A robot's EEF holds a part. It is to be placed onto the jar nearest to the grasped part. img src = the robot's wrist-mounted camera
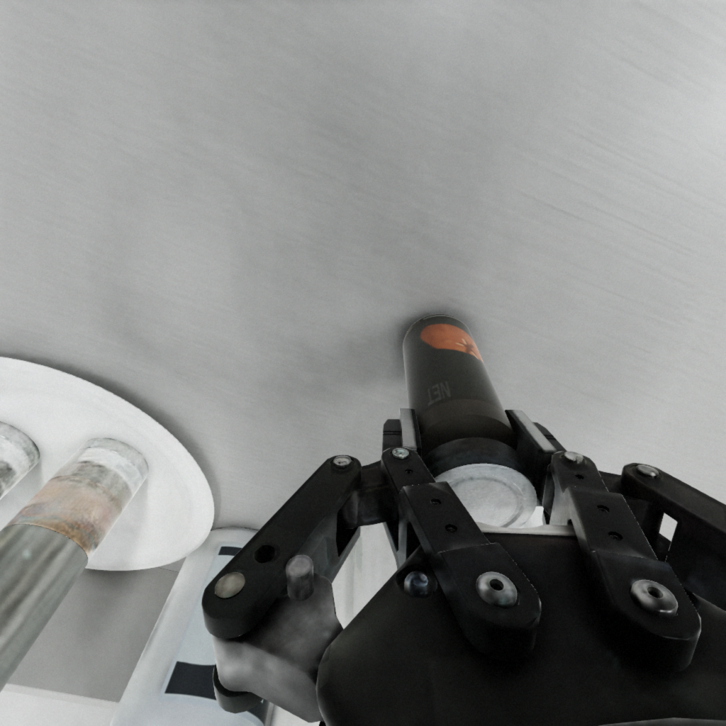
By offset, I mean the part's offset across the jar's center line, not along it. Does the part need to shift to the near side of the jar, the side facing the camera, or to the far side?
near
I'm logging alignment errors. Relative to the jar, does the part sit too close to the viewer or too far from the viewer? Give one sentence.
It sits too far from the viewer.
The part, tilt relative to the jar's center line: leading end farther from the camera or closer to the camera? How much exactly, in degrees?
0°
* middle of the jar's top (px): [464, 454]
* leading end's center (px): [468, 477]
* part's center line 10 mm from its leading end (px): [474, 500]
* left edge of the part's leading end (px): [416, 487]
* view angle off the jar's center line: 47°
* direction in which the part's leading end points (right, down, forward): [0.04, -0.52, 0.85]
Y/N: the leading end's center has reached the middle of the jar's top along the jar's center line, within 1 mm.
no
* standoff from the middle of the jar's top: 8.4 mm
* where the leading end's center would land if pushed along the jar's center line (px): [464, 460]
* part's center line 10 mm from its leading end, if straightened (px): [474, 500]
